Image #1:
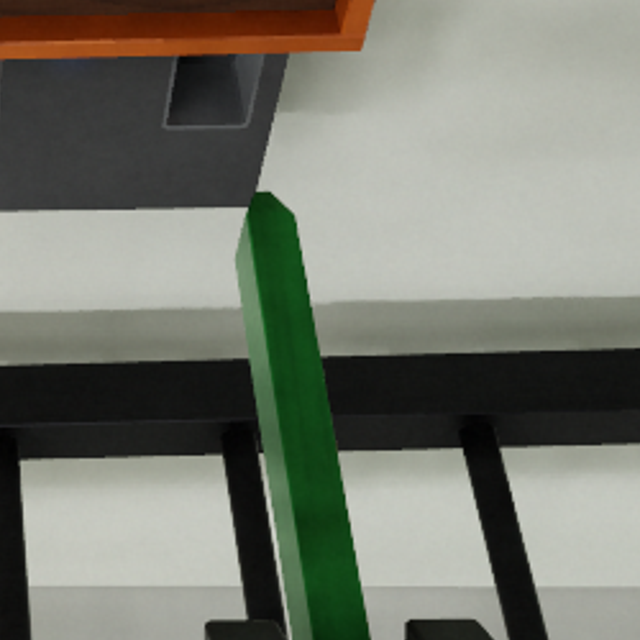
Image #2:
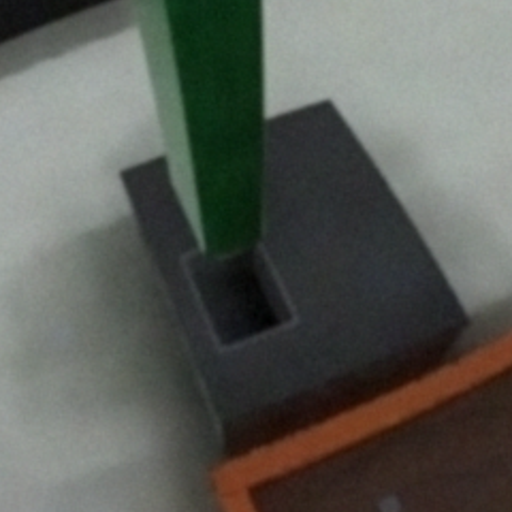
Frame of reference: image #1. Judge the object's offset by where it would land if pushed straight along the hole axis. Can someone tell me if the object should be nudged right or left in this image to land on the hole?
It should be nudged left.
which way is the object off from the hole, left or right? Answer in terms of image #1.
right
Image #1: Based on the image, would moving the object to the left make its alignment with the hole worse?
No
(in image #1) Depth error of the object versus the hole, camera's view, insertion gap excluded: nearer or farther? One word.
nearer
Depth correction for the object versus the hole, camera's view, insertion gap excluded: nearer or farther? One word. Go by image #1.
farther
